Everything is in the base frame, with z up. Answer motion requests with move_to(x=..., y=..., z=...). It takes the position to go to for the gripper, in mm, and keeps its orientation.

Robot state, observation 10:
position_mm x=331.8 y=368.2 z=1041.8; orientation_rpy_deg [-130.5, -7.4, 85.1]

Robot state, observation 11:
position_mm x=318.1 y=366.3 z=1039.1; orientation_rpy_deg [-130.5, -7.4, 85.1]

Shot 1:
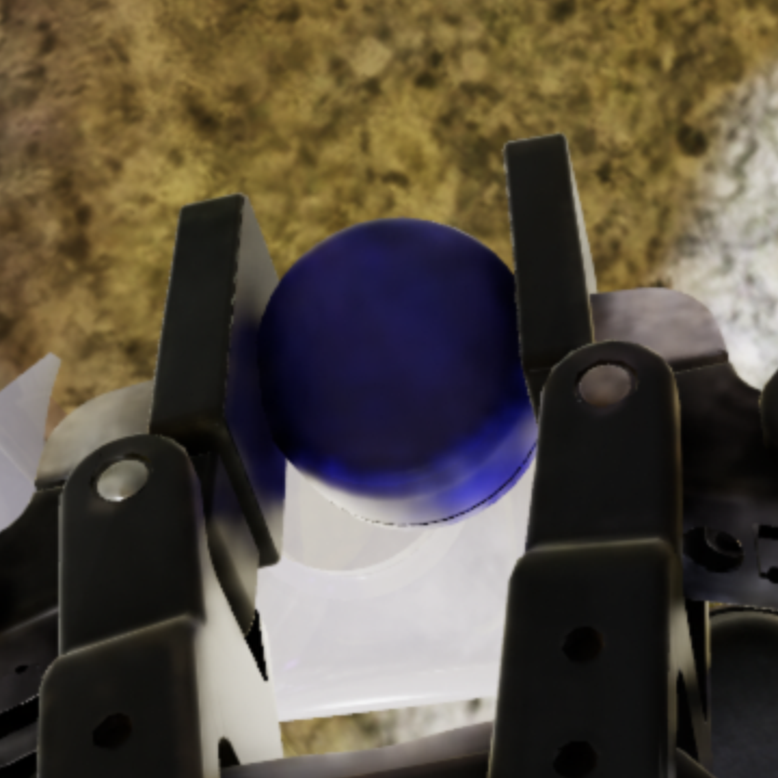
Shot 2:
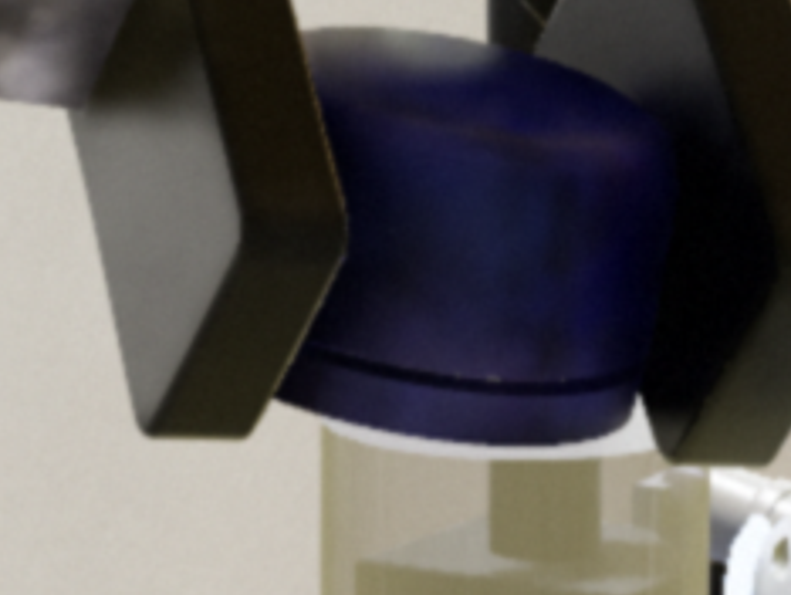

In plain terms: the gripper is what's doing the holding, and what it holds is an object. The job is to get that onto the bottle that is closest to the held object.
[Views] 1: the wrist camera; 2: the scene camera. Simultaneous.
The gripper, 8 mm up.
move_to(x=318.1, y=366.3, z=1047.1)
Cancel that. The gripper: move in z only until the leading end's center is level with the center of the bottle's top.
move_to(x=318.1, y=366.3, z=1034.1)
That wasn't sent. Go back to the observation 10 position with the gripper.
move_to(x=331.8, y=368.2, z=1041.8)
